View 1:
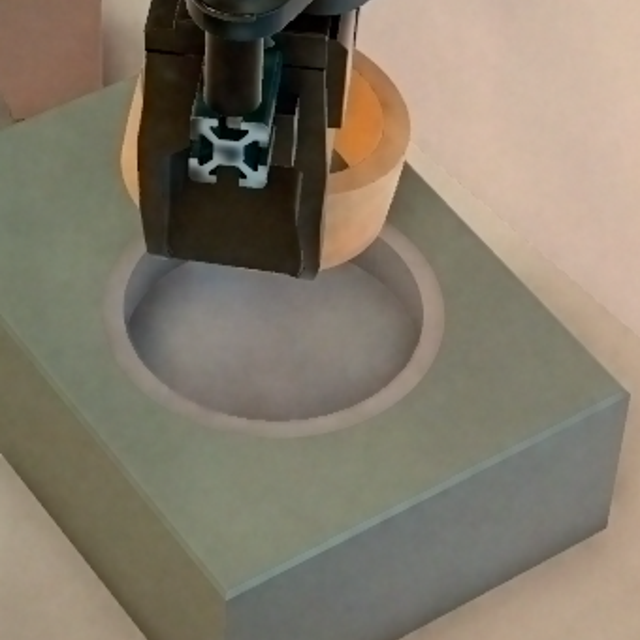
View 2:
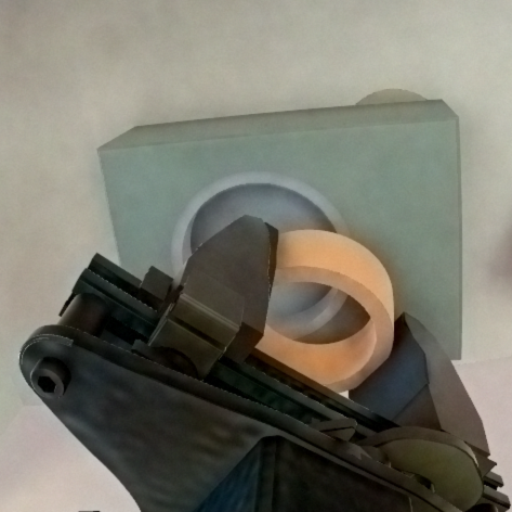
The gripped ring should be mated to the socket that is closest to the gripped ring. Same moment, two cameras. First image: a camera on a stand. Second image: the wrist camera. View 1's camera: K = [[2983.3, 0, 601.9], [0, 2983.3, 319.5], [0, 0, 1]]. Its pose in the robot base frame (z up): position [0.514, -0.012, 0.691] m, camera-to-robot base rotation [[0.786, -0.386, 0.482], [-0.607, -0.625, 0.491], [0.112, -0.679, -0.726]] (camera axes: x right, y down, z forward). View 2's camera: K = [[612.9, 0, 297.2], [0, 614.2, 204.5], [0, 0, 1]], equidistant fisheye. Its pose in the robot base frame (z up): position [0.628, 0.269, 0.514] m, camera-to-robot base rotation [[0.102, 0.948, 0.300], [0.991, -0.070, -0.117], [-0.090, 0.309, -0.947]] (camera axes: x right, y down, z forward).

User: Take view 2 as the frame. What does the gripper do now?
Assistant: Tilt the gripped ring's back end 11° to the near side, pivoting on its leading end. Shift the gripped ring 15.7 mm left. Then guide it straight in.
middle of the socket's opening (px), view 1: (274, 308)
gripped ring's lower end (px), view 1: (255, 180)
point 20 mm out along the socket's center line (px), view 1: (278, 213)
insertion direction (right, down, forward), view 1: [-0.11, 0.68, 0.73]
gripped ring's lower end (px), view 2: (313, 297)
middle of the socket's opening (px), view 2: (261, 262)
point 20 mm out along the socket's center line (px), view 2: (249, 294)
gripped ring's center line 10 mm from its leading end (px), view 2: (309, 322)
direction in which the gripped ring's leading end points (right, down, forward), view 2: [0.11, -0.48, 0.87]
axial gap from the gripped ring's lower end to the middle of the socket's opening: 11.6 mm
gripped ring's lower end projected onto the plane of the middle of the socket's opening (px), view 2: (316, 278)
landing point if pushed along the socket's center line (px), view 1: (253, 234)
